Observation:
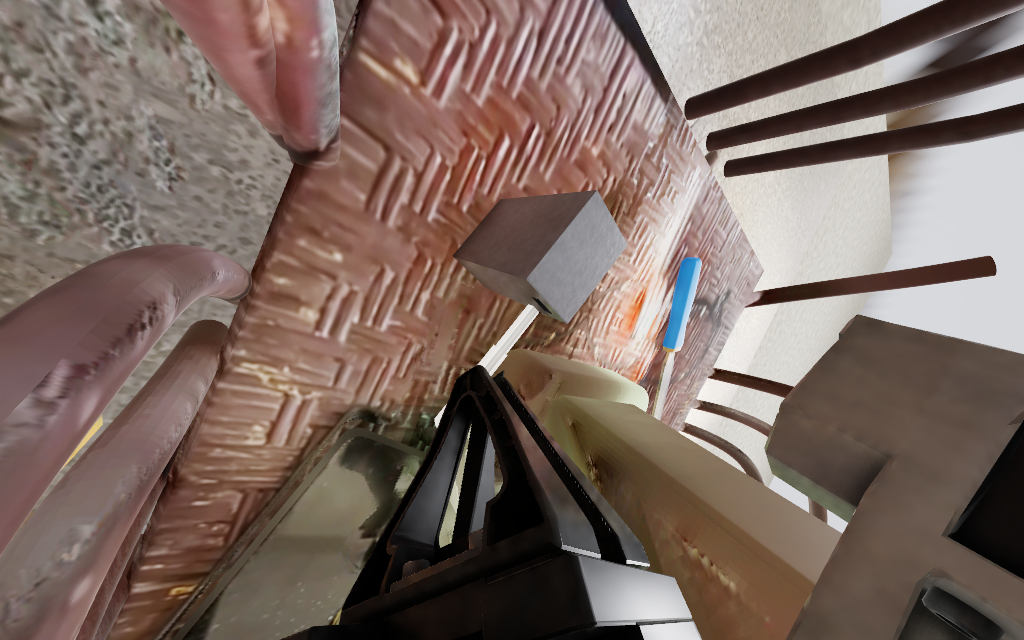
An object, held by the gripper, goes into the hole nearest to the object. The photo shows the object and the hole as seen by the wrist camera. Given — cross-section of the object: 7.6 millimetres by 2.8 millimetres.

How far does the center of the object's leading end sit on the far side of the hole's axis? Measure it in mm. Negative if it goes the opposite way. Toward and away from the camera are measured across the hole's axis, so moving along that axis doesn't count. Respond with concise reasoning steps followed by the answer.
Leading end at (534,307), hole at (541,305)
Gap along the axis ≈ 1.8 mm
Pushed straight in, it lands at (536,304)
Its miss has a component of 2.7 px further from the camera
Scale that way ≈ 0.47 px/mm
Offset = 2.7 / 0.47 = 5.7 mm
Answer: 5.7

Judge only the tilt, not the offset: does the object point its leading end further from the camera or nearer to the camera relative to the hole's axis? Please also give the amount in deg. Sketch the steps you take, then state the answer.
If it were straight, the object would be seen about 79° from end-on
It's seen about 80° from end-on
Its back end leans 80 - 79 = 1° further from the camera, so its leading end points nearer to the camera
Answer: 1° nearer

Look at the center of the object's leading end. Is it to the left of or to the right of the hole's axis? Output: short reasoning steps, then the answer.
Leading end at (534,307), hole at (541,305)
Gap along the axis ≈ 1.8 mm
Pushed straight in, it lands at (536,304)
Its miss has a component of 4.6 px to the left
Scale that way ≈ 2.28 px/mm
Offset = 4.6 / 2.28 = 2.0 mm
Answer: left

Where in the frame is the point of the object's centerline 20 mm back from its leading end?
(506,342)

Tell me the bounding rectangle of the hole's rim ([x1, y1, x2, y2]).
[530, 296, 553, 314]

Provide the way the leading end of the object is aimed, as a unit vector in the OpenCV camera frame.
[0.62, -0.78, 0.10]

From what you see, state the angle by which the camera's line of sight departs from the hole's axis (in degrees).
78

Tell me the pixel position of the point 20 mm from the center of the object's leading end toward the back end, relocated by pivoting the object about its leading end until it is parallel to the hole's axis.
(506,343)
